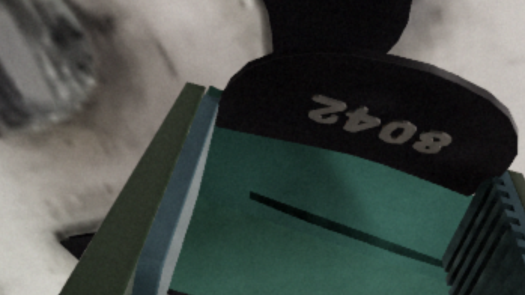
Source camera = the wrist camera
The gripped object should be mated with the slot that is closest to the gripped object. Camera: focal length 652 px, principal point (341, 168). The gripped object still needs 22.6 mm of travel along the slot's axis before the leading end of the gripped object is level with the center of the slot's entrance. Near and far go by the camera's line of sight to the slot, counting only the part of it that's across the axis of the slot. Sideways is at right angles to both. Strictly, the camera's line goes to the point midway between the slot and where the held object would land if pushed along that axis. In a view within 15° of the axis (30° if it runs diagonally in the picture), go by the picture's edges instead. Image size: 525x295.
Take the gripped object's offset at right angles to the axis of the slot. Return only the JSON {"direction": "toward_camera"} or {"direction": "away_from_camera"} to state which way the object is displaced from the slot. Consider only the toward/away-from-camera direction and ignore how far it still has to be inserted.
{"direction": "toward_camera"}
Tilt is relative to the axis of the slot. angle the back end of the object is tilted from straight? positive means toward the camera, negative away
+19°
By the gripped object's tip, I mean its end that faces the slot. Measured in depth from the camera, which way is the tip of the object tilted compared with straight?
Away from the camera
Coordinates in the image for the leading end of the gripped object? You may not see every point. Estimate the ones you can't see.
(346, 162)
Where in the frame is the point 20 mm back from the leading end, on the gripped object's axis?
(381, 123)
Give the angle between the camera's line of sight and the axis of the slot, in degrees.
41
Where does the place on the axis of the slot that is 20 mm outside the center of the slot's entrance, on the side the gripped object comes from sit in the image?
(406, 195)
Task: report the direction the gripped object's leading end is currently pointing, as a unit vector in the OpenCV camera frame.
[-0.29, 0.32, 0.90]
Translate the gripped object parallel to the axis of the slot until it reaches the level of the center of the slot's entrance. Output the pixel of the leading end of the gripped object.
(294, 211)
